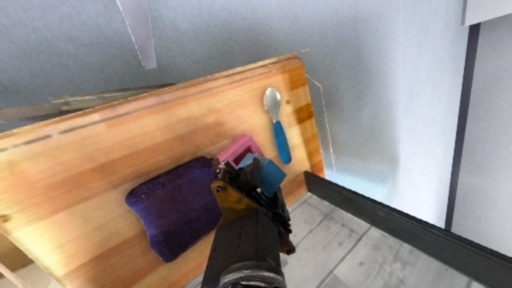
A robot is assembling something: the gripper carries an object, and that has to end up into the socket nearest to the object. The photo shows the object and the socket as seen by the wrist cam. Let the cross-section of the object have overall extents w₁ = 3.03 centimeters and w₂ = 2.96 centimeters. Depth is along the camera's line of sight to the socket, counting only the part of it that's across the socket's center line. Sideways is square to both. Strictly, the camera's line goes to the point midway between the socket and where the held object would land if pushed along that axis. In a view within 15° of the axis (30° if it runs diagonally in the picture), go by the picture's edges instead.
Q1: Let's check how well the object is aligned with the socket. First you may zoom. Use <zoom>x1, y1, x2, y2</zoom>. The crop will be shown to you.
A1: <zoom>200, 110, 300, 210</zoom>
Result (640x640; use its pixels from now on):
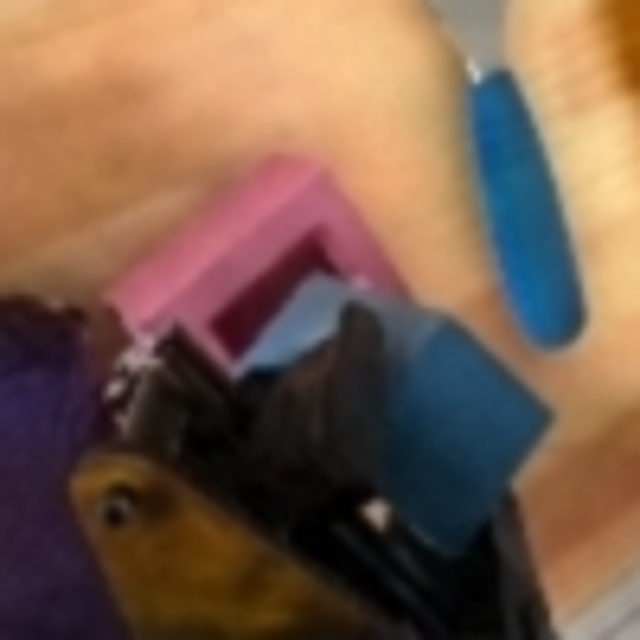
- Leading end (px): (317, 365)
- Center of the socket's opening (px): (305, 326)
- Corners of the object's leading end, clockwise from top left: (313, 268), (405, 350), (321, 460), (223, 380)
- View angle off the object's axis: 25°

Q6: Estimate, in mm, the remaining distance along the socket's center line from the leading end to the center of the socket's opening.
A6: Hard to tell at this size: about 0 to 16 mm. A closer look would help.
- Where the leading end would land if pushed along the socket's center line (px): (307, 359)
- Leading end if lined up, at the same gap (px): (315, 331)
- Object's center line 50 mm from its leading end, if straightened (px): (447, 445)

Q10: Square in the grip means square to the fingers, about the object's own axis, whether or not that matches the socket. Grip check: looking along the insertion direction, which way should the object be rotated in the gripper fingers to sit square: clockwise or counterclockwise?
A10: Clockwise

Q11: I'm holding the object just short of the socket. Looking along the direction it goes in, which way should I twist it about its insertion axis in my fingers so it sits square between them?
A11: Clockwise

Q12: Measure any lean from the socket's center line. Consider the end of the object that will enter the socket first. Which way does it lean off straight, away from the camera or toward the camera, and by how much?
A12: Away from the camera, 7°

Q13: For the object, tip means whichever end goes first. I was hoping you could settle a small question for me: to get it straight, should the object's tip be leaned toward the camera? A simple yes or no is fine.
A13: Yes

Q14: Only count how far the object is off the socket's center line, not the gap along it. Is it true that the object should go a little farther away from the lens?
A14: No

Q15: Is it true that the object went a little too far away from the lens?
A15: Yes

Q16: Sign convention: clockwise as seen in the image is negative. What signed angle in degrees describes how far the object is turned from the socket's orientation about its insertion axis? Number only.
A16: 10
